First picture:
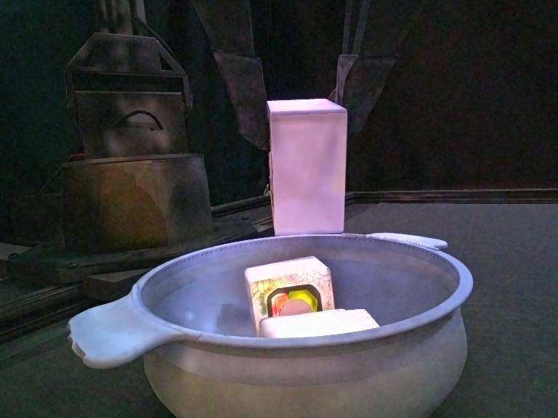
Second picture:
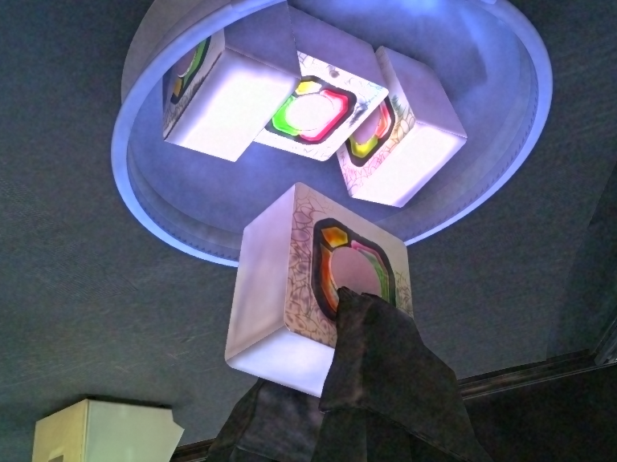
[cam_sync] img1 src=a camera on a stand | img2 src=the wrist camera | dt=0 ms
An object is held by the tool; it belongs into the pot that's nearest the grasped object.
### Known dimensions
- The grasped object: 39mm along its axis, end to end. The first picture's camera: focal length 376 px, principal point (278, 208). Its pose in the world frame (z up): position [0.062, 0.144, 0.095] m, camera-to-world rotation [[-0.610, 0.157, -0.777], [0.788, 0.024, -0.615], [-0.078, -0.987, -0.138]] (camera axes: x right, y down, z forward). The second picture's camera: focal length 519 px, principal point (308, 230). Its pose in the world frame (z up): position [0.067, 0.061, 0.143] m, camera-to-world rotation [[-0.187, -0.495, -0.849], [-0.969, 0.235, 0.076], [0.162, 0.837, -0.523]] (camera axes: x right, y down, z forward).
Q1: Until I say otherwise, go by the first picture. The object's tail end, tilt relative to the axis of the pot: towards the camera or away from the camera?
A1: towards
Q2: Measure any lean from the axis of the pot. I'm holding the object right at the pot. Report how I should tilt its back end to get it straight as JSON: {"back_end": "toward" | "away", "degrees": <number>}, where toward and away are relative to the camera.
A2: {"back_end": "away", "degrees": 13}
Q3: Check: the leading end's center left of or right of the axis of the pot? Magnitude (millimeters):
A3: 4 mm right
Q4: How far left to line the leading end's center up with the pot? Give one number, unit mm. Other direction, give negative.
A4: +4
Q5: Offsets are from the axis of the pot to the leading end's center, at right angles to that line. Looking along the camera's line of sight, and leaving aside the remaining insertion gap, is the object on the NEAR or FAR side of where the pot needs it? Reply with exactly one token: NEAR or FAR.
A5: NEAR
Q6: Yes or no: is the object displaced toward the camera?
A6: Yes
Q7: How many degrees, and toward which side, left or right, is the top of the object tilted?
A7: 3 degrees, right
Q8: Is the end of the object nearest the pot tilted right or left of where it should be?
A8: left
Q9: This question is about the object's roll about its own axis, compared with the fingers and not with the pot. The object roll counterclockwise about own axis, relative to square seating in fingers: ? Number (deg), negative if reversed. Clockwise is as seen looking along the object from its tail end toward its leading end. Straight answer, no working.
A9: -1
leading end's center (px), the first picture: (302, 214)
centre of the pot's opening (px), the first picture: (296, 268)
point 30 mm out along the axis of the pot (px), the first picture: (291, 190)
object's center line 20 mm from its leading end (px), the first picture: (302, 160)
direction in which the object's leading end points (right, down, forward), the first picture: [0.03, 0.93, 0.36]
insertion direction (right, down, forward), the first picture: [0.08, 0.99, 0.14]
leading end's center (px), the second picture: (326, 233)
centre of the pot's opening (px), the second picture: (335, 169)
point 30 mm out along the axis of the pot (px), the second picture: (357, 259)
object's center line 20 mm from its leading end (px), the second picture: (324, 299)
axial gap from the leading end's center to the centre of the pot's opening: 22 mm
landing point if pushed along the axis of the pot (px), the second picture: (312, 169)
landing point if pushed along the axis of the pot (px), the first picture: (306, 271)
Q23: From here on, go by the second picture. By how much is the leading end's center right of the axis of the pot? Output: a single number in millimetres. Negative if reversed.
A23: -6
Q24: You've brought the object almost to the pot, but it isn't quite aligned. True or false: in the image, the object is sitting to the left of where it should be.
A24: True
